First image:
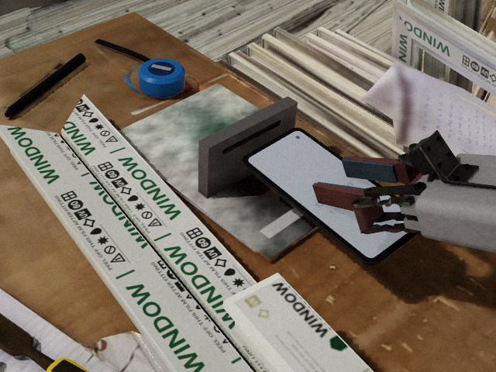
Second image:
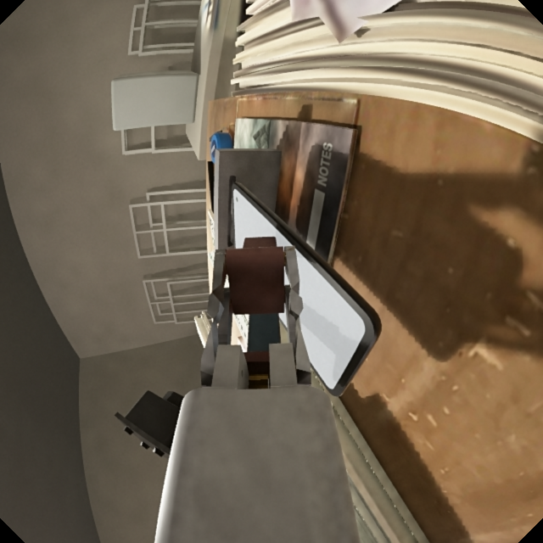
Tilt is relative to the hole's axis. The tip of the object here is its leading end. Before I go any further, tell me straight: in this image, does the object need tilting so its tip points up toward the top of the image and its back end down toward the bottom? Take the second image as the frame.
No
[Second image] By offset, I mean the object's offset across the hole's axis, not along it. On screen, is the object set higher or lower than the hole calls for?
higher
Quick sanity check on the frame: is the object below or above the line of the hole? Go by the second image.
Above
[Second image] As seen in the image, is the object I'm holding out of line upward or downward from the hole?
upward
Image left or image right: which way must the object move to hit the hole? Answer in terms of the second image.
Image right
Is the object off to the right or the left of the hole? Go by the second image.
It's off to the left.
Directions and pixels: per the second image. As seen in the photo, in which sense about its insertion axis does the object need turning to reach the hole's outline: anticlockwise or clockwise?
clockwise
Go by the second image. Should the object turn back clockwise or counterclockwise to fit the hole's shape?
clockwise
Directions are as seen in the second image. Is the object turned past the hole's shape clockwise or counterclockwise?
counterclockwise
